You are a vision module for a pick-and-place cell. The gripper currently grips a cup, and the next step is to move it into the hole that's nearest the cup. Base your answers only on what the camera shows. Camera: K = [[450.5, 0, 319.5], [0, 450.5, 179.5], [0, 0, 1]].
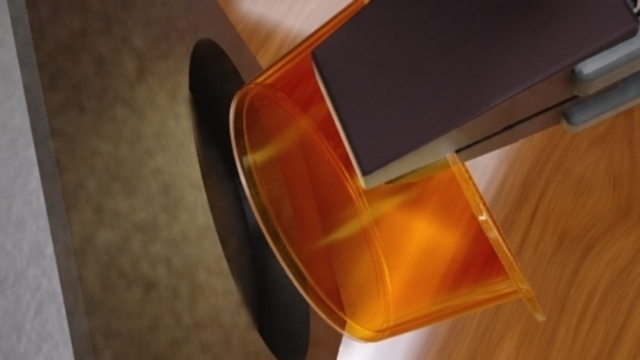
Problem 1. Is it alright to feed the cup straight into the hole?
Not yet. Tilt the cup's back end 12° toward the bottom of the picture and 13° to the far side, pivoting on its leading end. Move the cup 6.4 mm toward the top of the picture and 8.3 mm to the near side. Then guide it straight in.
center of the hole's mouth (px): (262, 199)
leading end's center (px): (318, 207)
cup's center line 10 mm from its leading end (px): (348, 191)
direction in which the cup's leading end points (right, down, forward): [-0.84, 0.46, 0.29]
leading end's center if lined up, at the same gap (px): (308, 185)
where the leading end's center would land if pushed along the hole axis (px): (274, 219)
